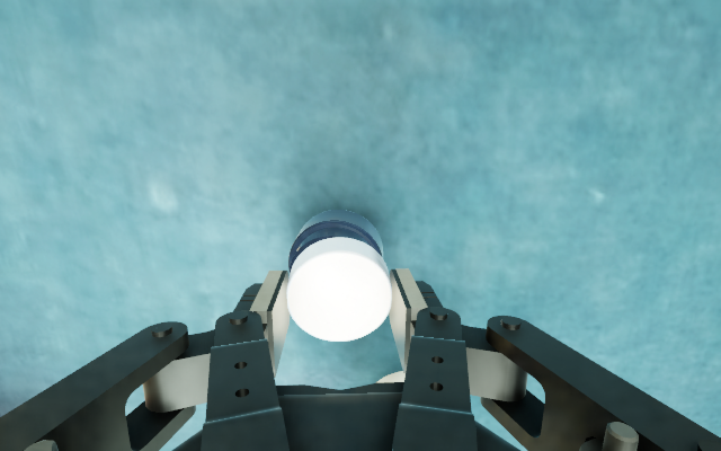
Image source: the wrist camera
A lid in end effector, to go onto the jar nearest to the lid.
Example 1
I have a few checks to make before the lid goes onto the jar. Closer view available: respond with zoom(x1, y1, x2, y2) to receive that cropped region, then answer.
zoom(250, 200, 420, 370)
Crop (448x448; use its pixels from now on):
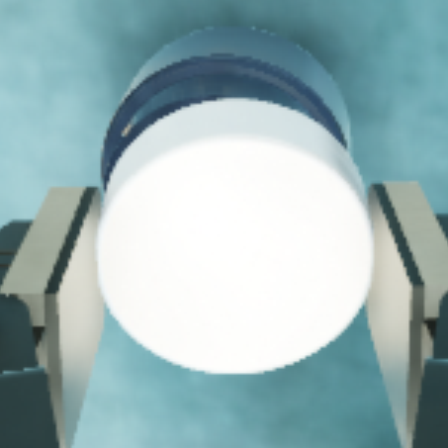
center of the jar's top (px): (217, 205)
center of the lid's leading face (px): (236, 217)
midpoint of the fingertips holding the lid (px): (236, 262)
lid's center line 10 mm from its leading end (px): (236, 254)
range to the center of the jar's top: 16.8 cm
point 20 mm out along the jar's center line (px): (201, 267)
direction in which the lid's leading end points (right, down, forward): [-0.05, -0.39, 0.92]
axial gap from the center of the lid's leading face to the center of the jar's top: 0.35 cm
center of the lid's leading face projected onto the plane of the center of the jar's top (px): (238, 207)

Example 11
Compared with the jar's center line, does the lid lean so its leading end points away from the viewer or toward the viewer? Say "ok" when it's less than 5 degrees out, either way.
ok

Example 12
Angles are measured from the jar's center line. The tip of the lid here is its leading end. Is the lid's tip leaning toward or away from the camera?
It's leaning toward the camera.

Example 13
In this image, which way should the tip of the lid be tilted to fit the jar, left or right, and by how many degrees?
Right, 6.4 degrees
